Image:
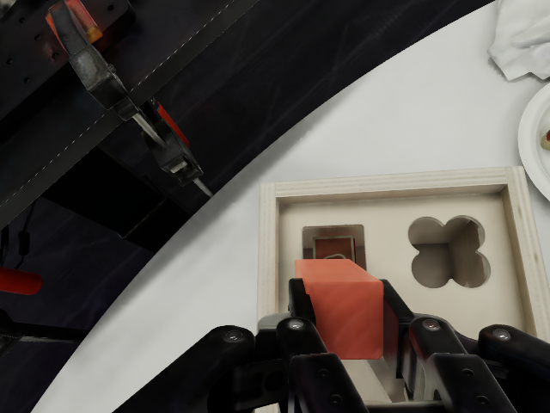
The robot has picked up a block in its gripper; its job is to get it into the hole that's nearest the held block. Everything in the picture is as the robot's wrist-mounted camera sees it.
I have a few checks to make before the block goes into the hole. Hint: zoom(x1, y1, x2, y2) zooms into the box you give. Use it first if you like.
zoom(180, 173, 420, 413)
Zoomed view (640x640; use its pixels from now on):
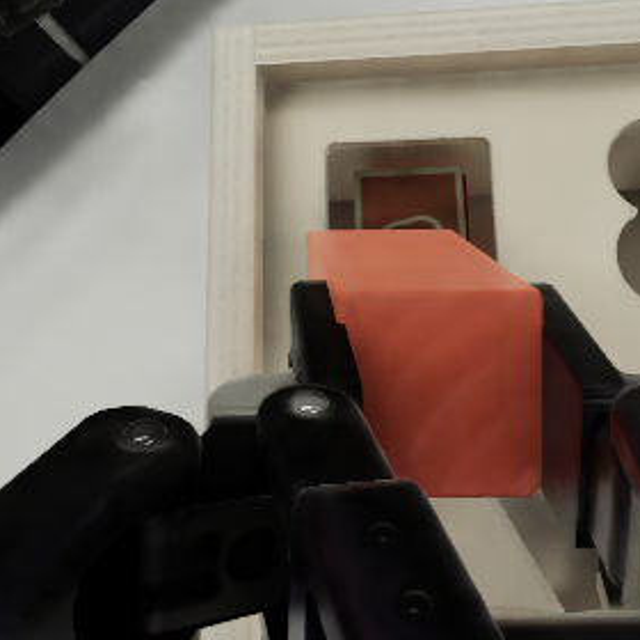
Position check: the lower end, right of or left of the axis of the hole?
Left
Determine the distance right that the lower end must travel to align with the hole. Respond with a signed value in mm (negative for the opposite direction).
6.0
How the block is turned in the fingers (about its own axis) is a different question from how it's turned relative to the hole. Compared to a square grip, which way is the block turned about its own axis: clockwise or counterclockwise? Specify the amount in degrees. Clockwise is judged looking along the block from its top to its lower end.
1° counterclockwise
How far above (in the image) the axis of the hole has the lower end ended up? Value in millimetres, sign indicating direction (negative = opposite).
-17.8
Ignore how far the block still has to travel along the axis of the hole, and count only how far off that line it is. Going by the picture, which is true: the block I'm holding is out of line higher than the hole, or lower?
lower
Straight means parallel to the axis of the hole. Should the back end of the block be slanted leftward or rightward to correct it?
It should be slanted leftward.
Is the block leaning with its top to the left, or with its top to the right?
Top to the right
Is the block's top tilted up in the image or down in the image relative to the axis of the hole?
Down
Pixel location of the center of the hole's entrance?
[409, 221]
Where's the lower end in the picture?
[380, 303]
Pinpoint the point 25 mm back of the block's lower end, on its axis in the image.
[400, 334]
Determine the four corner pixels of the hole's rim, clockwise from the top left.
[324, 143], [489, 136], [501, 305], [327, 308]
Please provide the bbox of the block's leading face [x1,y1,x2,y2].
[305, 227, 455, 379]
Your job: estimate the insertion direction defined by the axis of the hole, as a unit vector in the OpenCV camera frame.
[0.17, 0.32, 0.93]
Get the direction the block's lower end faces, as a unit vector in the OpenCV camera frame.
[-0.02, -0.01, 1.00]
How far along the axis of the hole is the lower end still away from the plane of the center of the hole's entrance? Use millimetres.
Hard to tell from nearly end-on: roughly 0 to 15 mm. A look from the side would help.
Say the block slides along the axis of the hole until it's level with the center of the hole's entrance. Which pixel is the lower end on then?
[383, 309]
